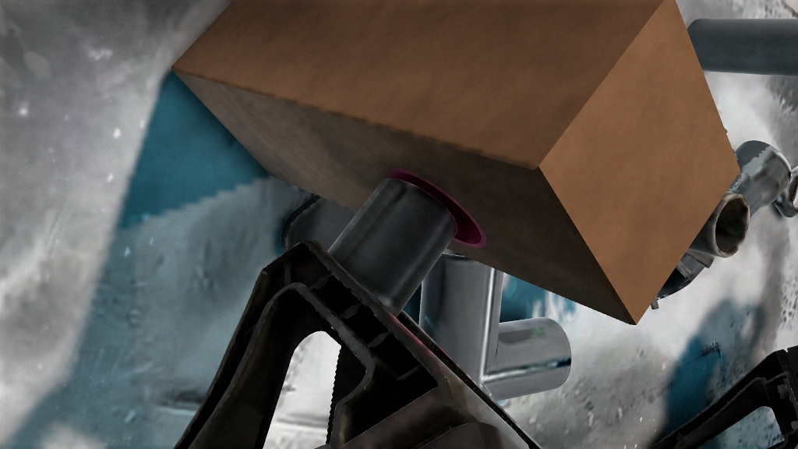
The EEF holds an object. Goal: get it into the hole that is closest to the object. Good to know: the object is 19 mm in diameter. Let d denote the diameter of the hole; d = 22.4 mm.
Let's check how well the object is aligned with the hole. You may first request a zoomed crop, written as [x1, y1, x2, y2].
[350, 120, 530, 300]
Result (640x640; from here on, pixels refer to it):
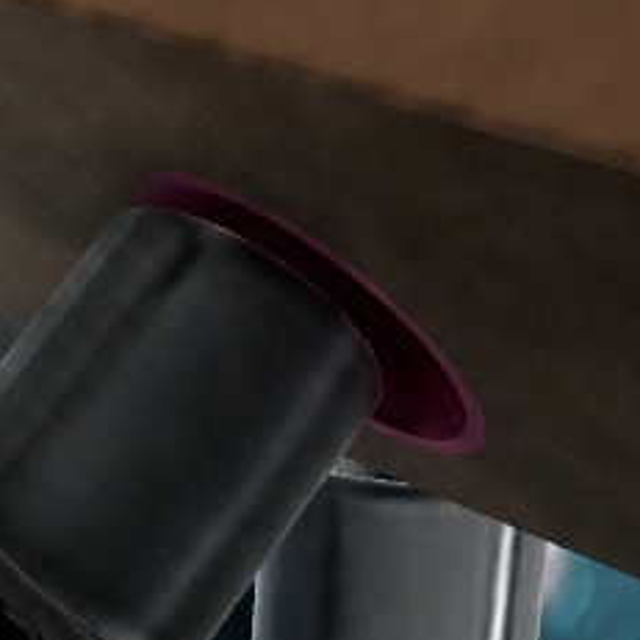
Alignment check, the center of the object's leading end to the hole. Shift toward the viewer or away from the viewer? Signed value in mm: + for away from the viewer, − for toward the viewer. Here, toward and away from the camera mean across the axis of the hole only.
-2.6
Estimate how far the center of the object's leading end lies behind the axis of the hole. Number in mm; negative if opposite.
2.6
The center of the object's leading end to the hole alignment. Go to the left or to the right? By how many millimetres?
Right, 3.1 mm
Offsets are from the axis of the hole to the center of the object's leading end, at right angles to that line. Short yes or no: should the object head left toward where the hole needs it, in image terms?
No
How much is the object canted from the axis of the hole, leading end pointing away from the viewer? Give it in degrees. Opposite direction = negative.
5.1
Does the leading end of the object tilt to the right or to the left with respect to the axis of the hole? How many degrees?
Left, 1.6°
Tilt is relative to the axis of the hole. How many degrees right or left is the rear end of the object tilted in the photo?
1.6° right.
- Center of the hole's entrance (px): [308, 316]
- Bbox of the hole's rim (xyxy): [153, 186, 465, 440]
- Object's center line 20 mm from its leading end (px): [54, 568]
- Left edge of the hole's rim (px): [155, 196]
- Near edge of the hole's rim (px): [346, 271]
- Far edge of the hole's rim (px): [274, 356]
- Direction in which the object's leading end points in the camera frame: [0.57, -0.76, 0.33]
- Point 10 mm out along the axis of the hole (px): [204, 448]
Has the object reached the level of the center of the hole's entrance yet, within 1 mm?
Yes
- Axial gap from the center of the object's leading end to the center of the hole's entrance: 0.7 mm
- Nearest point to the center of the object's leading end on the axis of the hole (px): [300, 326]
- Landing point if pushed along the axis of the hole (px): [258, 294]
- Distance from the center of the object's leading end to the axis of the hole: 4.0 mm
